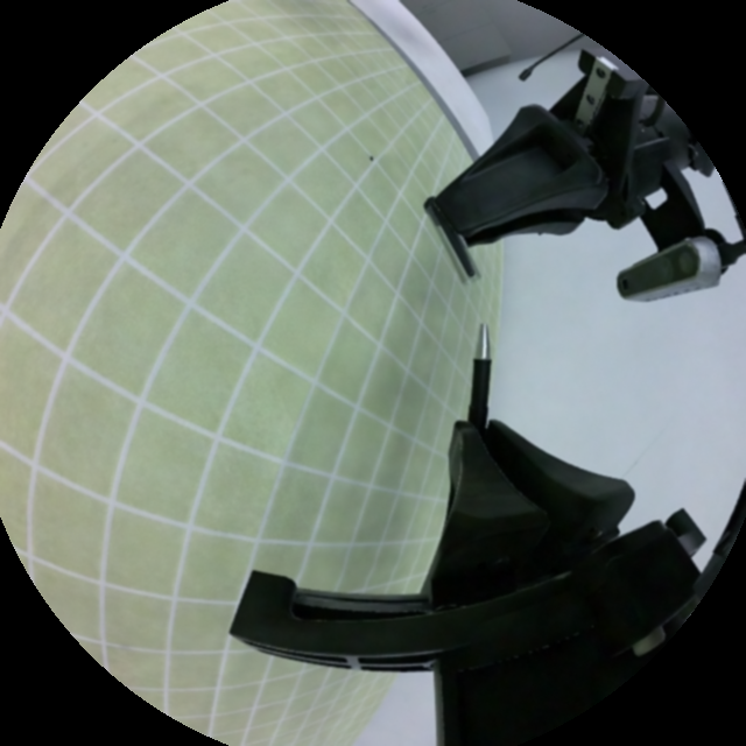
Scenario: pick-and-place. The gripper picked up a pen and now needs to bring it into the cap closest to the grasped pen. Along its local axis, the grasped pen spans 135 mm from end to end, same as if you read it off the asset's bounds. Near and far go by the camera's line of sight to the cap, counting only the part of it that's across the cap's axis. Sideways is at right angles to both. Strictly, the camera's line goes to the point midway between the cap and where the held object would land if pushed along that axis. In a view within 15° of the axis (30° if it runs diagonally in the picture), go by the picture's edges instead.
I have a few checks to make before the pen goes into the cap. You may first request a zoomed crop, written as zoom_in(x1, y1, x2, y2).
zoom_in(420, 260, 580, 420)
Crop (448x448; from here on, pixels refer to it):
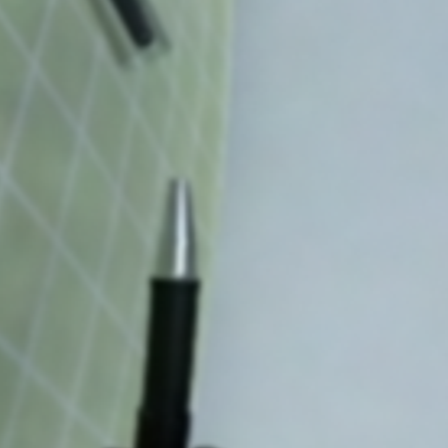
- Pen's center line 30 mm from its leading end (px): (168, 369)
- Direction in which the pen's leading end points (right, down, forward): [0.02, -0.99, -0.14]
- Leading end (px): (179, 178)
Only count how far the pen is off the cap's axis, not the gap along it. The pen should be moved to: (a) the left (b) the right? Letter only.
b
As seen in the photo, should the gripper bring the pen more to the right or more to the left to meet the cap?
It should bring it more to the right.
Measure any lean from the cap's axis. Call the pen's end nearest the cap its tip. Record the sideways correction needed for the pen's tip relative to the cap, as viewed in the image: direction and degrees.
Left, 24°
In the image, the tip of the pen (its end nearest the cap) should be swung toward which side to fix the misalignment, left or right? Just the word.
left
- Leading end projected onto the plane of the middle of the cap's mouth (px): (131, 67)
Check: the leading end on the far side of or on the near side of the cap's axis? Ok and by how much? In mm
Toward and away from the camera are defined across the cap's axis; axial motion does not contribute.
Unclear from this view: probably between 1.0 mm to the near side and 10.0 mm to the far side. A closer look or another angle would help.
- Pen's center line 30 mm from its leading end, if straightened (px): (244, 359)
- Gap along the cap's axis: 19.0 mm
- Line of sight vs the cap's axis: 78°
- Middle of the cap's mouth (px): (146, 58)
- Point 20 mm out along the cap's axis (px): (197, 177)
